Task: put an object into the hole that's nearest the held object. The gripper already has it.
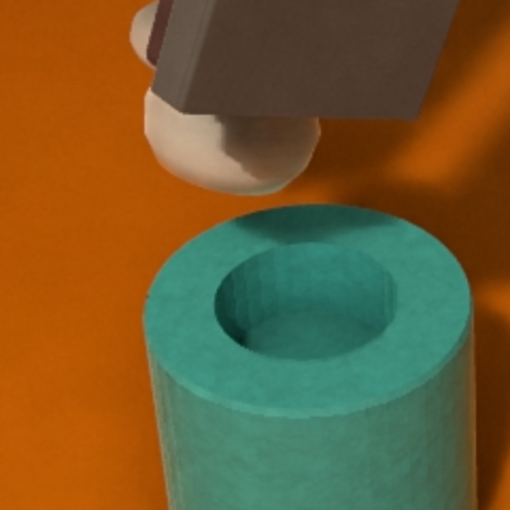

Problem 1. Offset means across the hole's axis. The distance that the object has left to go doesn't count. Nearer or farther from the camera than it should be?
farther

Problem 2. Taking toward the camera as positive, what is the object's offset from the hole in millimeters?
-3.4 mm

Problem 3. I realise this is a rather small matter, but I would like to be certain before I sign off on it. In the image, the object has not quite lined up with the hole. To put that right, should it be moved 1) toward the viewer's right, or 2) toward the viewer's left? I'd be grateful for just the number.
1

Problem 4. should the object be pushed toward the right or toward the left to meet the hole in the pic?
toward the right

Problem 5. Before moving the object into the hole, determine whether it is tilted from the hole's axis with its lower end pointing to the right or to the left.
Left

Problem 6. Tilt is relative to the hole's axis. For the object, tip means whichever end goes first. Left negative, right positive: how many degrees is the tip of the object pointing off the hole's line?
-17°

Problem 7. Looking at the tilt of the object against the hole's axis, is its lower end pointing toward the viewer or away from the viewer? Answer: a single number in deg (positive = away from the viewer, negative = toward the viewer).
-12

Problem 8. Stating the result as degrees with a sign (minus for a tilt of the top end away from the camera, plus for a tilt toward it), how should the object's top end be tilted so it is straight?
+12°
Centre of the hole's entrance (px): [306, 299]
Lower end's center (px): [221, 165]
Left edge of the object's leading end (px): [142, 150]
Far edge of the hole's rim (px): [299, 243]
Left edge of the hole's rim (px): [213, 307]
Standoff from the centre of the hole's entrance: 10.6 mm
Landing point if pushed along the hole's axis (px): [232, 277]
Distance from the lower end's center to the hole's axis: 6.4 mm
